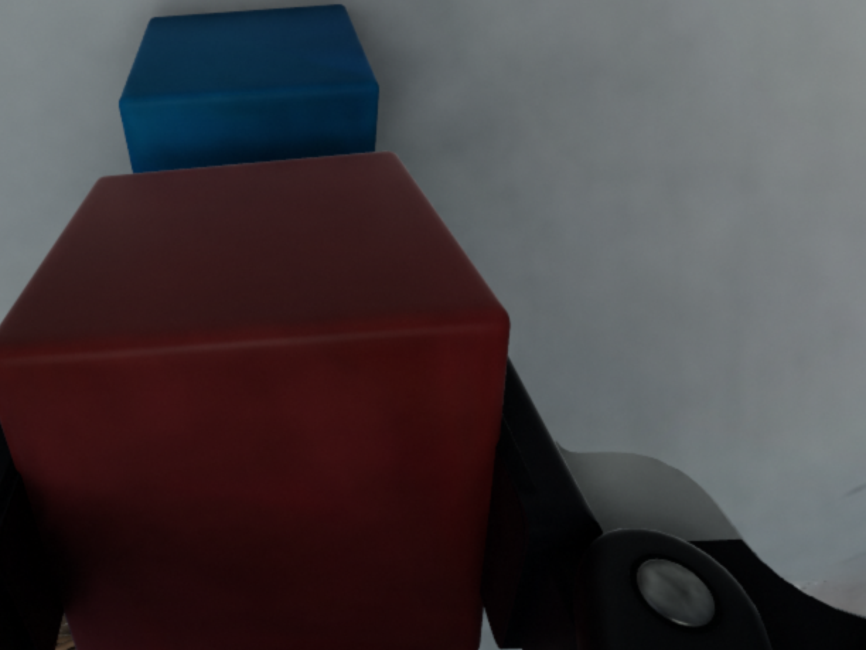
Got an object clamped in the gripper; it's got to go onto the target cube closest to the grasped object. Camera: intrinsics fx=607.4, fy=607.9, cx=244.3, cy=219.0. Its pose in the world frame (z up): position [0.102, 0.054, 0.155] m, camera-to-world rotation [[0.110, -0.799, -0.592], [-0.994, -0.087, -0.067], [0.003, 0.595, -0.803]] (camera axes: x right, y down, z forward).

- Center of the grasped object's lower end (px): (257, 290)
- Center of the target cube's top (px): (255, 201)
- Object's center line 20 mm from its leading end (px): (258, 359)
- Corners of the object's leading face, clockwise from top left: (96, 174), (396, 147), (395, 390), (144, 407)
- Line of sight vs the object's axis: 30.7 degrees
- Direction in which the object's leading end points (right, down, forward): [0.01, -0.41, 0.91]
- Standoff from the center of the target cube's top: 25 mm
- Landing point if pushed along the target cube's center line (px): (255, 210)
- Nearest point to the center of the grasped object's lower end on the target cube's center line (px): (257, 281)

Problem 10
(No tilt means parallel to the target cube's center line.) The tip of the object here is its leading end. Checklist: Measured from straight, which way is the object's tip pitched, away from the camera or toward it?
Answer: The tip is pitched 12.6° away from the camera.

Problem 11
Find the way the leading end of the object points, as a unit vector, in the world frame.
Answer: [-0.21, -0.04, -0.98]

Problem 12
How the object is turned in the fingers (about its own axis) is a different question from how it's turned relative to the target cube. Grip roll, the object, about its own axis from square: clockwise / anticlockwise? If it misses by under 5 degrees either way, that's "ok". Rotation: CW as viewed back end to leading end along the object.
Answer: ok

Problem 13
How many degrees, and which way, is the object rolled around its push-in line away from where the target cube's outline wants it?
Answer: 1.7° counterclockwise.

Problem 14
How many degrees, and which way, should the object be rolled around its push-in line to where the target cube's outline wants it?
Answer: 1.7° clockwise.

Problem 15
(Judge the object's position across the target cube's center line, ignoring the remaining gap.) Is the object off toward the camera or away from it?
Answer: away

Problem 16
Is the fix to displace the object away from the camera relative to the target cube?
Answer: No

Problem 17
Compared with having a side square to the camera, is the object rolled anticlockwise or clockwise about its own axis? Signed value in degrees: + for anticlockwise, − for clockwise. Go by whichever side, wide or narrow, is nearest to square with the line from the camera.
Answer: 4.3

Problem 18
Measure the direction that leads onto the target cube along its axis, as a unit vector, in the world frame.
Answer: [0.00, 0.00, -1.00]
